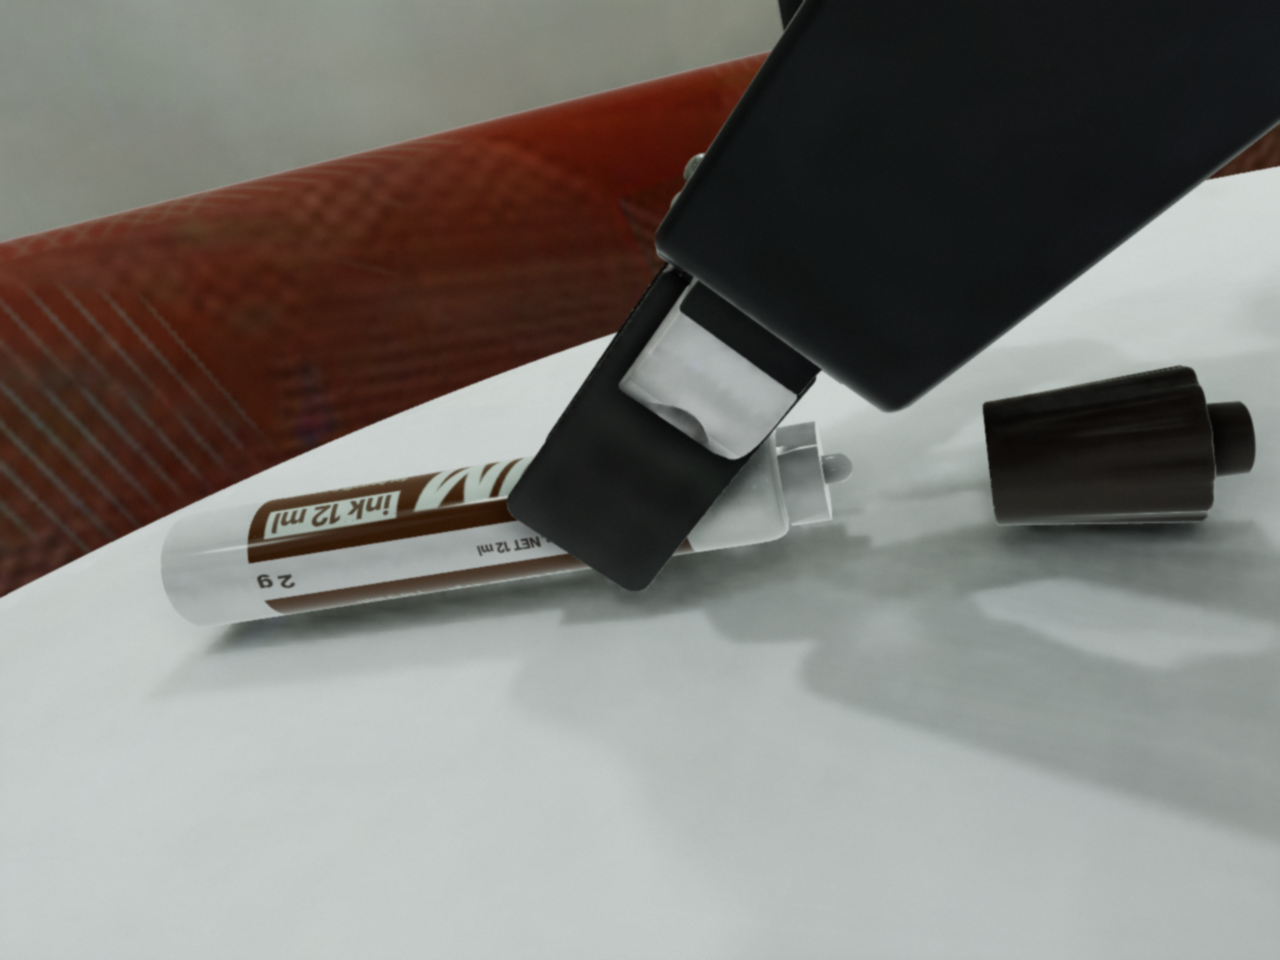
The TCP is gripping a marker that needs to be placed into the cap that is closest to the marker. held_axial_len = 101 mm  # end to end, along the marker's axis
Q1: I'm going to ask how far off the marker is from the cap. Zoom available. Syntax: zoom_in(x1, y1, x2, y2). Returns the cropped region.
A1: zoom_in(680, 280, 1090, 690)
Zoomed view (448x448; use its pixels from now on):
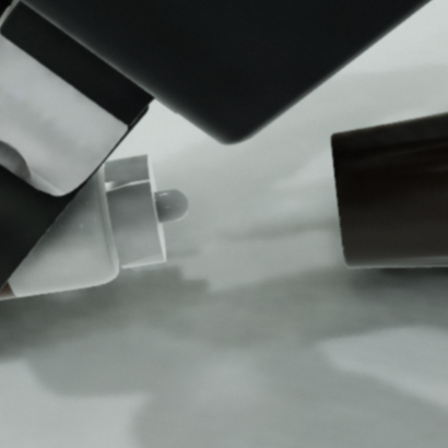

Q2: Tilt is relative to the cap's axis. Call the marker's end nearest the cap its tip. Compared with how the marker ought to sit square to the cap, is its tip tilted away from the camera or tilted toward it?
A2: Away from the camera

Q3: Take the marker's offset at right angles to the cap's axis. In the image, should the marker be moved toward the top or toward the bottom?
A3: Bottom

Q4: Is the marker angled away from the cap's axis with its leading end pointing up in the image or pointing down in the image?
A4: Up

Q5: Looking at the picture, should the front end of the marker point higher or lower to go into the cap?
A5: lower
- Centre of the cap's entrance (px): [337, 201]
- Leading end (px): [189, 202]
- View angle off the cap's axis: 89°
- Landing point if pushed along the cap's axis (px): [336, 186]
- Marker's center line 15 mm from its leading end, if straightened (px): [69, 215]
